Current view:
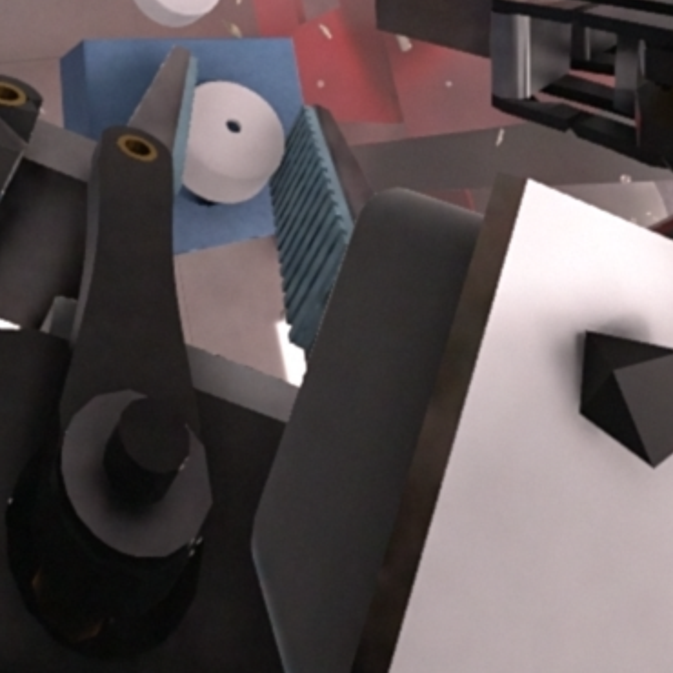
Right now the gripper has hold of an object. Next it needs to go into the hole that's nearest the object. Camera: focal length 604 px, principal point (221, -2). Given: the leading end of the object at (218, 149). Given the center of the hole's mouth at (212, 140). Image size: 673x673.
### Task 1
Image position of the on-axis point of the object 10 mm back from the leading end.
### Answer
(231, 128)
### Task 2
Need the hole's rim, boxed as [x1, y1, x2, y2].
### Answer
[155, 79, 264, 206]
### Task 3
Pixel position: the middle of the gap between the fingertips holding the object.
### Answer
(235, 120)
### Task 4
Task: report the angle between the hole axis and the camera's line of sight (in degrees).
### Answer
29
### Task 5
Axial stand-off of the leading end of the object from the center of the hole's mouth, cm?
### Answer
0.66 cm
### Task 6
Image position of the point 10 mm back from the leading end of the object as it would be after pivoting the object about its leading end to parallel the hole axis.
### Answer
(237, 145)
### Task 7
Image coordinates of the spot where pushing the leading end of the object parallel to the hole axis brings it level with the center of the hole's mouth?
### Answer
(206, 151)
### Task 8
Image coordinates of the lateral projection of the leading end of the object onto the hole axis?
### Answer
(223, 138)
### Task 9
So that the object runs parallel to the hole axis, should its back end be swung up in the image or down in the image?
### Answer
down
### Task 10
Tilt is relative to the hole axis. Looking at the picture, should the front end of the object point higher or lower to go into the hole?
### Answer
higher
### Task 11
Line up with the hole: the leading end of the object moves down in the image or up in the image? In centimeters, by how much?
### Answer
0.26 cm up
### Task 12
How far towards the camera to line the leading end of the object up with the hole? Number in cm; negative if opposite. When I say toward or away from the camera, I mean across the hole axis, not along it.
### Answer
-0.25
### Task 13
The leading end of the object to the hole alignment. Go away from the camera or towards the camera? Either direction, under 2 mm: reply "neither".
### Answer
away
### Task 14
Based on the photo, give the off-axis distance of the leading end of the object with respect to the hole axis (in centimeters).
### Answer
0.36
